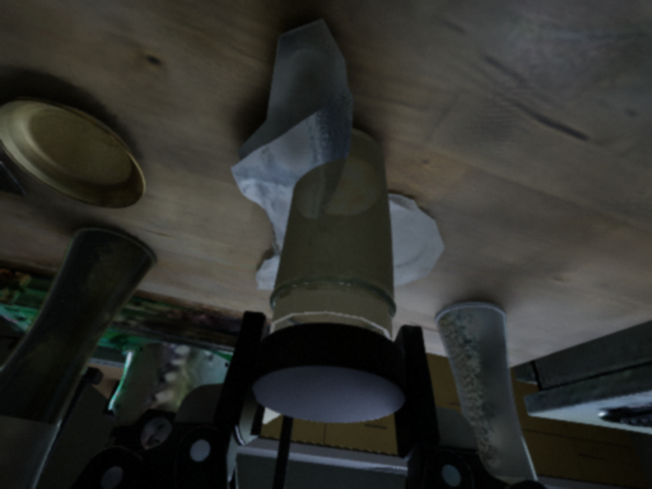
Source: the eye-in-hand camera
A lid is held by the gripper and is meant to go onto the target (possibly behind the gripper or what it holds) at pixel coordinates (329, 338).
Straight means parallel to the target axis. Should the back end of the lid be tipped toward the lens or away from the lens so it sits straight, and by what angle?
Away from the lens, 8°
